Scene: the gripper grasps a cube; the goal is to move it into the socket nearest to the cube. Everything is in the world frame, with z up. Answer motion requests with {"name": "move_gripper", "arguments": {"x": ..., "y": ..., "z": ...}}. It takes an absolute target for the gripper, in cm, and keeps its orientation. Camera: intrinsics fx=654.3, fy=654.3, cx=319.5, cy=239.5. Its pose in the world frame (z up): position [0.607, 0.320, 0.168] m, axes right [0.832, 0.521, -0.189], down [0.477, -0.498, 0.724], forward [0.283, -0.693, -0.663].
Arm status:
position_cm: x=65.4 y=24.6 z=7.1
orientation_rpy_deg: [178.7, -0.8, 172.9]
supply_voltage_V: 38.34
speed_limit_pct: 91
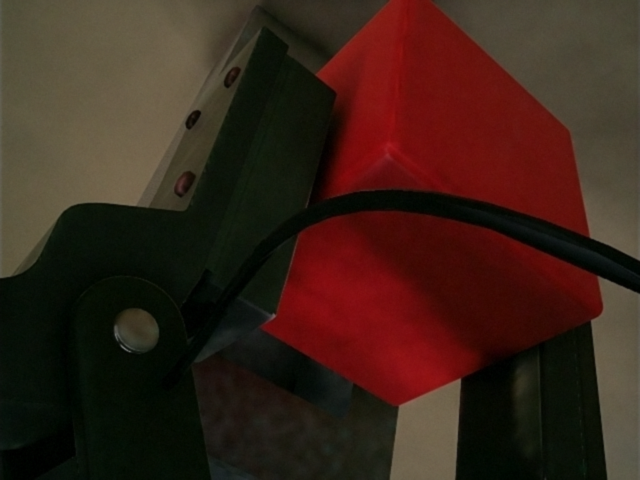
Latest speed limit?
91%
